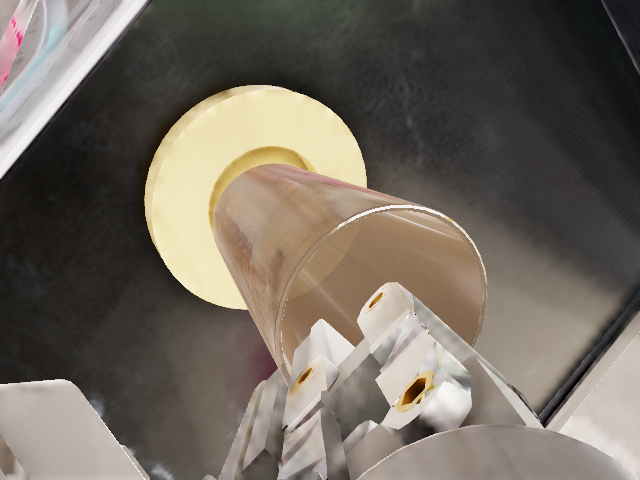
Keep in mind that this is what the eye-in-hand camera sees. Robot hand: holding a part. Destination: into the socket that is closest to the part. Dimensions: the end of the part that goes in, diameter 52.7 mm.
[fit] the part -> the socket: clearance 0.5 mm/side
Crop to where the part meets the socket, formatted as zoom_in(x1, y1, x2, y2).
zoom_in(170, 20, 510, 360)
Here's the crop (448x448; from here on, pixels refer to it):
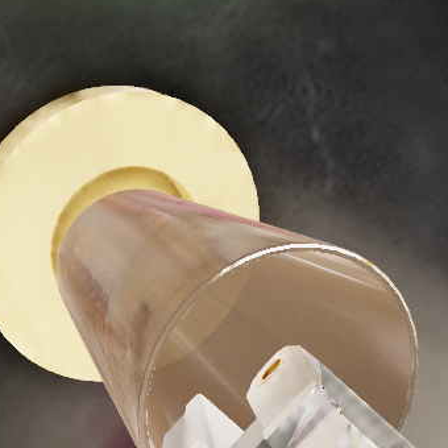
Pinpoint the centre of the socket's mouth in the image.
x=129, y=245
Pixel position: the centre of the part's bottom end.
x=131, y=264
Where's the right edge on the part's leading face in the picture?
x=203, y=254
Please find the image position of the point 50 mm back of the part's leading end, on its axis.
x=184, y=309
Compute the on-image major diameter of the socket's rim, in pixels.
161 px
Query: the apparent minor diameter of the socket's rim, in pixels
142 px
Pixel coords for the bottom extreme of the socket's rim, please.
x=131, y=319
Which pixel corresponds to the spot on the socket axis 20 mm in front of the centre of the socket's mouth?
x=152, y=264
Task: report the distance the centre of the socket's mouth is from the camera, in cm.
26.8 cm
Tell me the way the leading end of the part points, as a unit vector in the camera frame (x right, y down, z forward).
[-0.36, -0.27, 0.89]
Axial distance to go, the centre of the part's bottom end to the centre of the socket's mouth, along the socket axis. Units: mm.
4.1 mm
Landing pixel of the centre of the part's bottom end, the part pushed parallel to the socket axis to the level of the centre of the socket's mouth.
x=127, y=260
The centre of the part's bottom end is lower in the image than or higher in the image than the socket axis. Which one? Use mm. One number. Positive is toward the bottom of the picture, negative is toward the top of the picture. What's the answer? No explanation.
+5.3
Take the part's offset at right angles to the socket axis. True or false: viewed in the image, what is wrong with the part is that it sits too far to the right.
False
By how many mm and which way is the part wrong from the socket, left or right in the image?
0.9 mm left
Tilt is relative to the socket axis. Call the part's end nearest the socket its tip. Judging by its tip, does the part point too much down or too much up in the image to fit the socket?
down
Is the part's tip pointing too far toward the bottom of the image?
Yes
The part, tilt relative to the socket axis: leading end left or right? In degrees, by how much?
Right, 5 degrees
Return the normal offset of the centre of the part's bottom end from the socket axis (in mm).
5.4 mm
